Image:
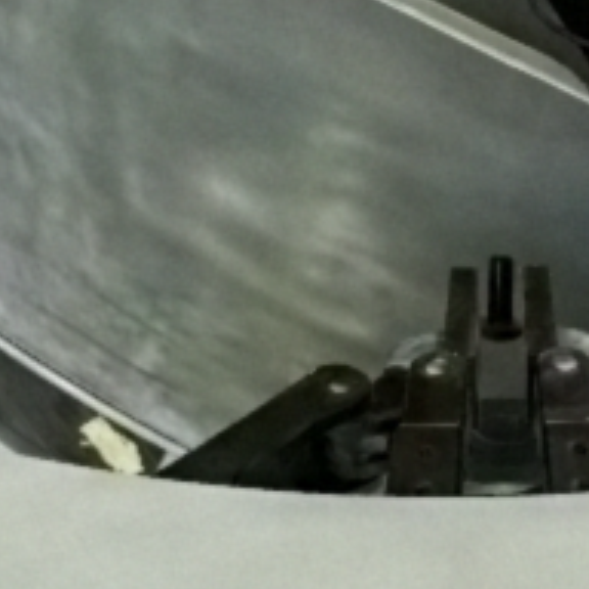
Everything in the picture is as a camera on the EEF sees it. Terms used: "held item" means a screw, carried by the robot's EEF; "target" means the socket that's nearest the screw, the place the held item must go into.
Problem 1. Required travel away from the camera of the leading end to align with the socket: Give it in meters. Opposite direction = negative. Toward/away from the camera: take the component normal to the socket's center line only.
+0.015
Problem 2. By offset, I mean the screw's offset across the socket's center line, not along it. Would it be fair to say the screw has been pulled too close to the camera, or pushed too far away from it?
pulled
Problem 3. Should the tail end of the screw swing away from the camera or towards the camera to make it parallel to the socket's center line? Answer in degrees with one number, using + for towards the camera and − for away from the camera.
+6
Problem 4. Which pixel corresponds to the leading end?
[499, 339]
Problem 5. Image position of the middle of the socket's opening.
[506, 429]
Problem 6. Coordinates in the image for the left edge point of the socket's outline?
[477, 428]
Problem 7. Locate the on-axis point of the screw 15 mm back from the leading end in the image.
[500, 282]
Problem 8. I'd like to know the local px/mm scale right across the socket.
3.6
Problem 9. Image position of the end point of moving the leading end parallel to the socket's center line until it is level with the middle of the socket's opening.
[497, 455]
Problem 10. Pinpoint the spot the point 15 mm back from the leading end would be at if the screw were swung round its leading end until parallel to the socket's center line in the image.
[500, 284]
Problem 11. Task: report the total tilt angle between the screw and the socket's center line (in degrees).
6
